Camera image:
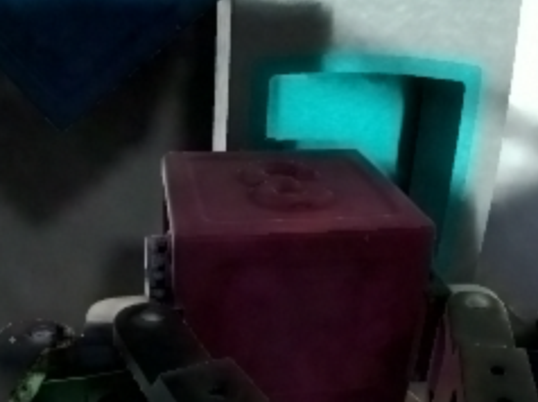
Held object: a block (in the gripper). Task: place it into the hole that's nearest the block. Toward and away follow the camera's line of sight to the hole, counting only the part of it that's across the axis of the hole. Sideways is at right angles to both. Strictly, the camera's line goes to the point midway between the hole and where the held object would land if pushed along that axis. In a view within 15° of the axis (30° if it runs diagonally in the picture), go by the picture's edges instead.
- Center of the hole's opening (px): (361, 174)
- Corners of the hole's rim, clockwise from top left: (269, 69), (466, 76), (435, 262), (255, 266)
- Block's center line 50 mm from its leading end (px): (299, 339)
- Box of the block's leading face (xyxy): [162, 147, 359, 327]
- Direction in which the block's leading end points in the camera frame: [-0.01, -0.29, 0.96]
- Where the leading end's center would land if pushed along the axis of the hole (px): (254, 225)
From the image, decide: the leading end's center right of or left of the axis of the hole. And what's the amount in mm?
Left, 34 mm
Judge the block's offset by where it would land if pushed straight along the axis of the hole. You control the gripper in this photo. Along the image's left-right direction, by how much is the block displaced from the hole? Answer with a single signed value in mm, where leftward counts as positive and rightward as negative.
+34 mm
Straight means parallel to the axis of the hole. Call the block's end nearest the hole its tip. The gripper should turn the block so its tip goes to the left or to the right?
So the tip goes to the right.
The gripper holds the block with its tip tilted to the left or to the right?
The tip is tilted to the left.
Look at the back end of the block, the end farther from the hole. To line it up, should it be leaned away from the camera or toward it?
Away
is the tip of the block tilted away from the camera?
yes
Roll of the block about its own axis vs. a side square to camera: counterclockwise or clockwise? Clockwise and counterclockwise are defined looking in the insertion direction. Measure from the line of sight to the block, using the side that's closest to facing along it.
Clockwise
